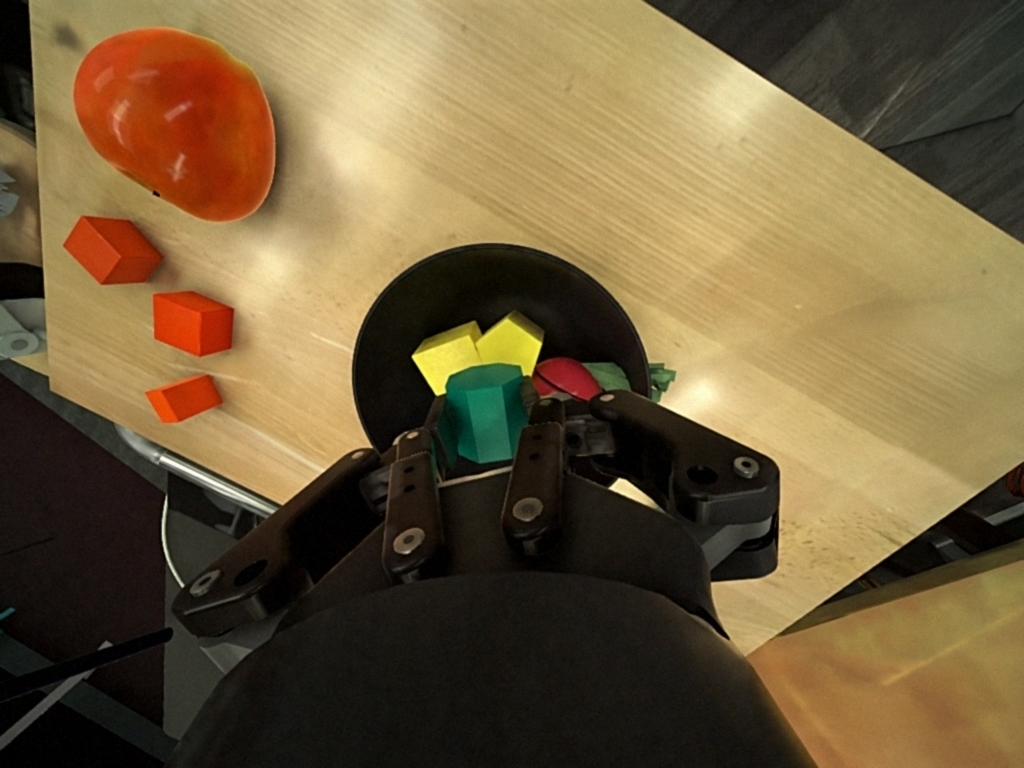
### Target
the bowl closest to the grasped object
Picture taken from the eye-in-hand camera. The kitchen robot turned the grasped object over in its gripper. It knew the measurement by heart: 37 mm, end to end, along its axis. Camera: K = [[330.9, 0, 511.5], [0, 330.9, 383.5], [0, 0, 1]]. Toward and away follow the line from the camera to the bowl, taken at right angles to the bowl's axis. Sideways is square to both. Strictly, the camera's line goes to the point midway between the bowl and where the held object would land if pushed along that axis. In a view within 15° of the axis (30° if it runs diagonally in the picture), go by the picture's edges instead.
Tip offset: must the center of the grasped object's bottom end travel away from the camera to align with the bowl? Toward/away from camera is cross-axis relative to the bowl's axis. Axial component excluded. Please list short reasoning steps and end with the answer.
Leading end at x=490, y=396, bowl at x=494, y=404
Gap along the axis ≈ 4.2 mm
Pushed straight in, it lands at x=491, y=393
Its miss has a component of 9.1 px towards the camera
Scale that way ≈ 1.59 px/mm
Offset = 9.1 / 1.59 = 5.7 mm
Answer: yes
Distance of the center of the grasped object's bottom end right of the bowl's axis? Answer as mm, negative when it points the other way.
-4.2
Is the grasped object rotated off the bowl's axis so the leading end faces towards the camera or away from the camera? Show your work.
Leading end at x=490, y=396
30 mm back along its center line: x=490, y=419
If it were straight, that would be at x=478, y=420
The difference has a component of 5.0 px towards the camera
At about 1.88 px/mm, that's 5.0 / 1.88 = 2.7 mm
Its rear end leans asin(2.7 / 30) = 5° that way, so its leading end points away from the camera
Answer: away
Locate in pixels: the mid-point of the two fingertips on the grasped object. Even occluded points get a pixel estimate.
x=487, y=401
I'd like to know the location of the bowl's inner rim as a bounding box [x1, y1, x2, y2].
[357, 249, 645, 519]
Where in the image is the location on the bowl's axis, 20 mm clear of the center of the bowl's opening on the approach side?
x=487, y=420
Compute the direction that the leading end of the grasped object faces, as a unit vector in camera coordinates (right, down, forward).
[-0.06, -0.33, 0.94]
